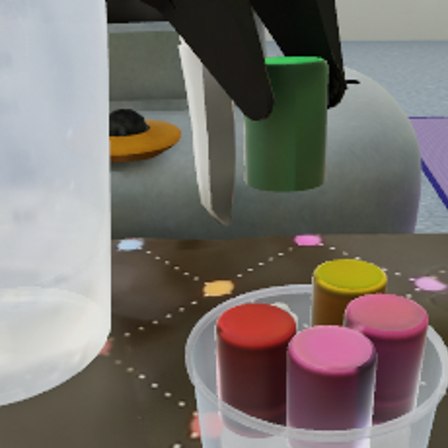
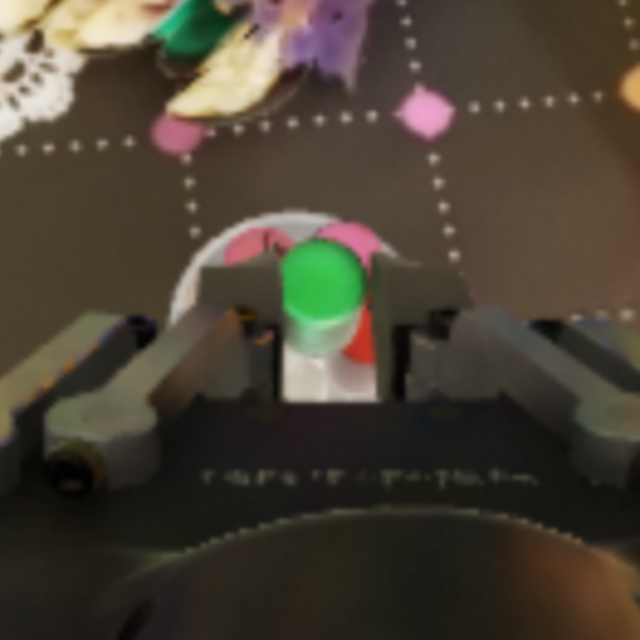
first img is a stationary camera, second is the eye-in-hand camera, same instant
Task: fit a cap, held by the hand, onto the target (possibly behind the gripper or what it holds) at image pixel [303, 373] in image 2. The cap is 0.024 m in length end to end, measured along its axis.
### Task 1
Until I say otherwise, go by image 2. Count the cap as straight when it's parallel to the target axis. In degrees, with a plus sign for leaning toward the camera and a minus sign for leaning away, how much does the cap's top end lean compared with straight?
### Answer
+3.8°

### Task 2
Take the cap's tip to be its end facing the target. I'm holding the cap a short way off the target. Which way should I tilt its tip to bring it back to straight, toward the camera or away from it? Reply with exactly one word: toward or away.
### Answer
toward

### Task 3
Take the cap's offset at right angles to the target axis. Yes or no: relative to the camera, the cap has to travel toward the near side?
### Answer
Yes

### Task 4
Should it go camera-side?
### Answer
Yes.

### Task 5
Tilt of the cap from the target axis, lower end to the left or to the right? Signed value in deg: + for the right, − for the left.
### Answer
1.0
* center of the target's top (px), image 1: (278, 305)
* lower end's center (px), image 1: (285, 180)
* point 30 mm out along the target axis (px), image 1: (280, 180)
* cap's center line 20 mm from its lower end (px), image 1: (284, 79)
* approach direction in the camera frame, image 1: [0.04, 0.89, 0.46]
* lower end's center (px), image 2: (315, 316)
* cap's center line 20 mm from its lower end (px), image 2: (320, 285)
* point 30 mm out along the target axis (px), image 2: (313, 326)
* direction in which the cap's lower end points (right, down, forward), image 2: [-0.02, 0.44, 0.90]
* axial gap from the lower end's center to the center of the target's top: 31 mm
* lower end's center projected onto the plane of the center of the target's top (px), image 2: (304, 365)
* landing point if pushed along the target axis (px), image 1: (283, 308)

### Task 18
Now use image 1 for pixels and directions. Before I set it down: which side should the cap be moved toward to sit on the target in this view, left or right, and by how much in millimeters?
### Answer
Left, 1 millimeter
